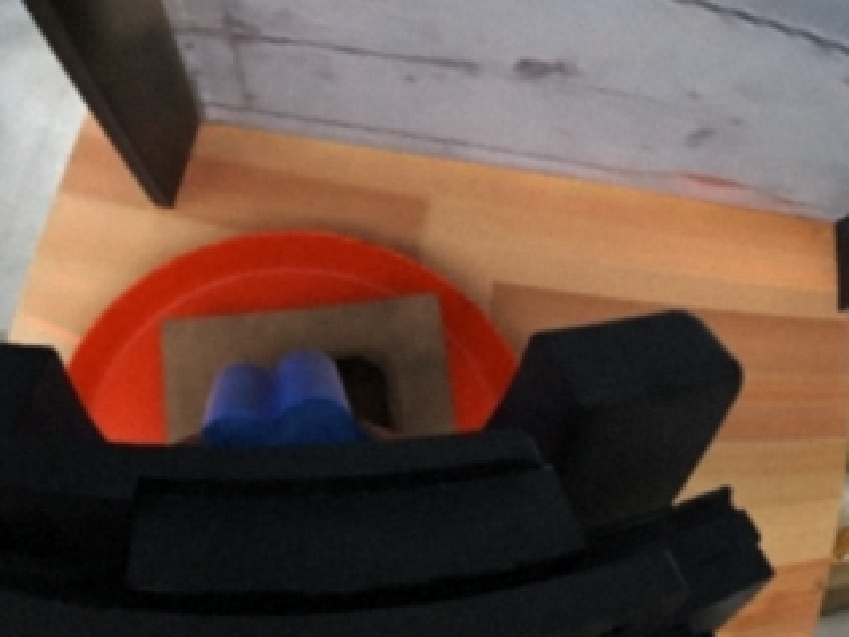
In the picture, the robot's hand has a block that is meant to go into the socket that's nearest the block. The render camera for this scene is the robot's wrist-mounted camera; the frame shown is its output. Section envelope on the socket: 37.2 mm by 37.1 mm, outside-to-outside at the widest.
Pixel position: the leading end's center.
(282, 413)
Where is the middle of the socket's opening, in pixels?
(335, 414)
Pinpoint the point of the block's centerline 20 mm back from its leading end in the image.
(283, 441)
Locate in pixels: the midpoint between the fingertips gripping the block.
(284, 436)
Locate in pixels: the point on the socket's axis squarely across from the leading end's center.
(334, 415)
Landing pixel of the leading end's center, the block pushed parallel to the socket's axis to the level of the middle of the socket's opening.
(288, 412)
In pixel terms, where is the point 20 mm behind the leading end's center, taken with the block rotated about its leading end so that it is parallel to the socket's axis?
(274, 414)
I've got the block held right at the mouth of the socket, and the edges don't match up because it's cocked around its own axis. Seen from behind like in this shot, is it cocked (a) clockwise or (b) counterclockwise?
b
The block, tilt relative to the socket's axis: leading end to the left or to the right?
left
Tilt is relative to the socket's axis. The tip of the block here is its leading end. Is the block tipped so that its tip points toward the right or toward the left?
Its tip points toward the left.
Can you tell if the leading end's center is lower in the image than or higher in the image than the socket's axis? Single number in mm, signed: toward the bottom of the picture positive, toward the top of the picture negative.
-1
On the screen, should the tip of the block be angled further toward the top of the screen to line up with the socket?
No
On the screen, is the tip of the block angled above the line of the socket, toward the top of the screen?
Yes
